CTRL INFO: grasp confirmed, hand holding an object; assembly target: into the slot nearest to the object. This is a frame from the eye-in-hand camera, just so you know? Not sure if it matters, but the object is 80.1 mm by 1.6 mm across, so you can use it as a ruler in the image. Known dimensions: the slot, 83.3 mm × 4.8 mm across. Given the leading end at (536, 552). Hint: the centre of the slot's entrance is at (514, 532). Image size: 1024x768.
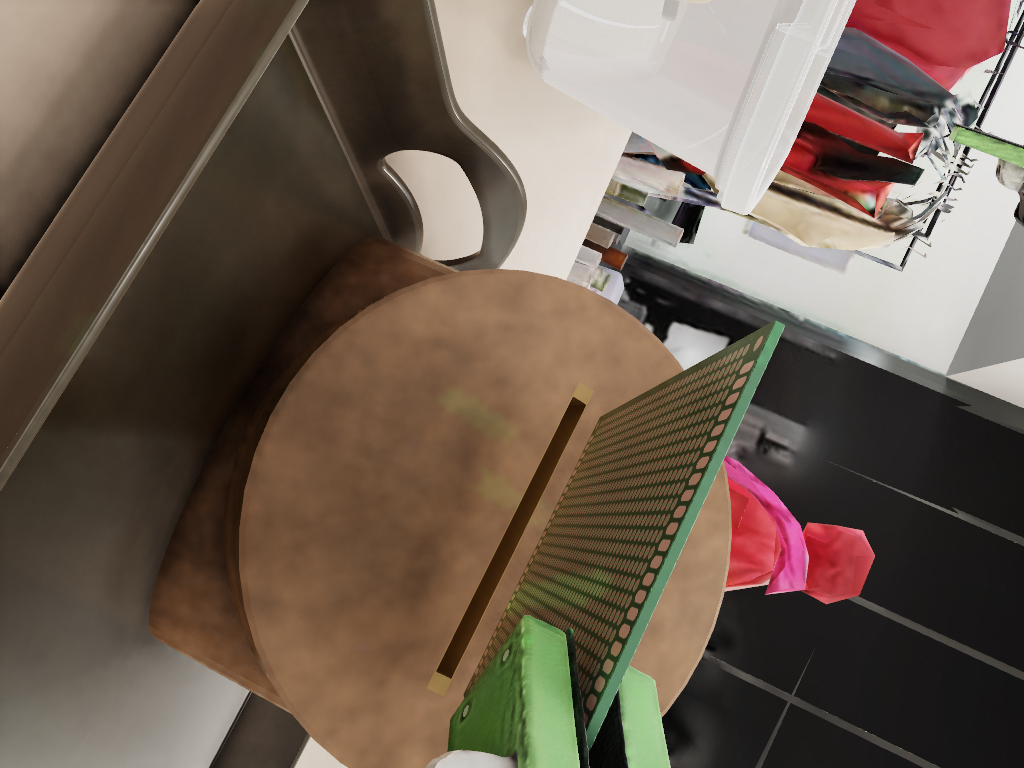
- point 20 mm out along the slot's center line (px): (545, 539)
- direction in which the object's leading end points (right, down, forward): [-0.11, 0.15, 0.98]
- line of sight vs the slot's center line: 24°
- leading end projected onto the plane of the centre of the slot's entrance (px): (517, 547)
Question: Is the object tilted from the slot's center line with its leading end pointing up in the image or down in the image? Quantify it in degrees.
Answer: 0°
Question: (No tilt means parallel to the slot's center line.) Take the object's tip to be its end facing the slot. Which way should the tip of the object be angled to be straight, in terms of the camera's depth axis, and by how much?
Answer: Toward the camera, 18°
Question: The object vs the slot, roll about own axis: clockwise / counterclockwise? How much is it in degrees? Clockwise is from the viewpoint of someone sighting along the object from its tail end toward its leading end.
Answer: counterclockwise, 1°
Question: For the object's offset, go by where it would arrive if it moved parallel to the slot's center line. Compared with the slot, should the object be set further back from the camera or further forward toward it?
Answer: Further forward
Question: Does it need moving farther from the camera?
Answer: No.
